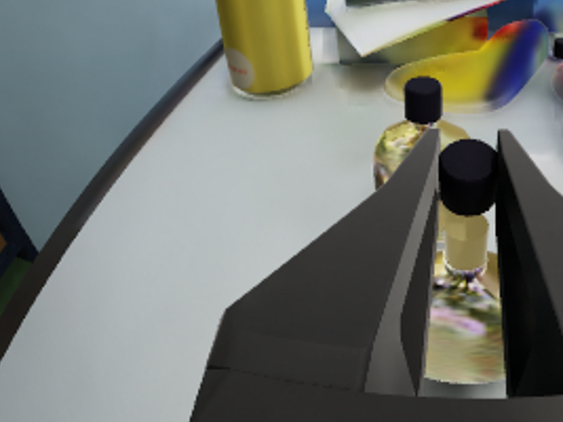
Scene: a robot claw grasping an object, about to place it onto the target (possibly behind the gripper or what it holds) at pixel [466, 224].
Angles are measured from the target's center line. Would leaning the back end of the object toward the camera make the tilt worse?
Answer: Yes

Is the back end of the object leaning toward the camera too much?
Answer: Yes

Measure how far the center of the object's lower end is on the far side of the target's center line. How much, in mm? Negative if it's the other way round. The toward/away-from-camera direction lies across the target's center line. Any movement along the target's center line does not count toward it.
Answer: 6

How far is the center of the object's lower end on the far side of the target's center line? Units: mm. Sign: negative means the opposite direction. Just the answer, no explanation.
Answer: 6

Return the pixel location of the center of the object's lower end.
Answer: (468, 193)

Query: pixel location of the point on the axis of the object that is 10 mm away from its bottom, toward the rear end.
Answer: (468, 169)

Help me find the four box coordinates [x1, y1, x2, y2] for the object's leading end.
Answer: [438, 170, 497, 217]

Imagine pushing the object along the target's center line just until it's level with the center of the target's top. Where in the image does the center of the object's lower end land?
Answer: (467, 208)

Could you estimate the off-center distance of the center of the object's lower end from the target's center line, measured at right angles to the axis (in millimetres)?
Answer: 6 mm
